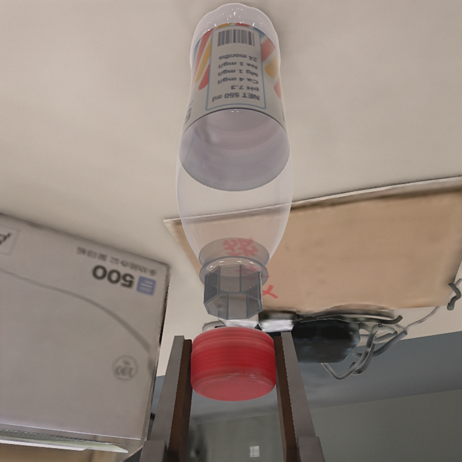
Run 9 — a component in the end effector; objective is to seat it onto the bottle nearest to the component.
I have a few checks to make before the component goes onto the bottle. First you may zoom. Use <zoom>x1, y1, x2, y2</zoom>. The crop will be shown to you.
<zoom>160, 230, 360, 430</zoom>
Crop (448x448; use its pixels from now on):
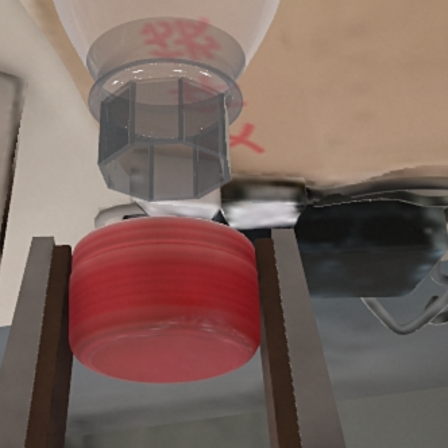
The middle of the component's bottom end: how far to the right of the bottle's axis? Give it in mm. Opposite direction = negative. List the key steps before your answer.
Leading end at (163, 254), bottle at (165, 172)
Gap along the axis ≈ 21.2 mm
Pushed straight on, it lands at (164, 146)
Its miss has a component of 1.0 px left
Scale that way ≈ 5.19 px/mm
Offset = 1.0 / 5.19 = 0.2 mm
=> -0.2
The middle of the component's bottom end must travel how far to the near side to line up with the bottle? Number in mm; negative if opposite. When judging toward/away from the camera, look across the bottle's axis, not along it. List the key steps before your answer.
Leading end at (163, 254), bottle at (165, 172)
Gap along the axis ≈ 21.2 mm
Pushed straight on, it lands at (164, 146)
Its miss has a component of 25.8 px to the near side
Scale that way ≈ 2.47 px/mm
Offset = 25.8 / 2.47 = 10.4 mm
=> -10.4
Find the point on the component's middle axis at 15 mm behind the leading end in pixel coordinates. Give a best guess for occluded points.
(165, 340)
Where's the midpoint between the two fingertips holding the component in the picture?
(164, 271)
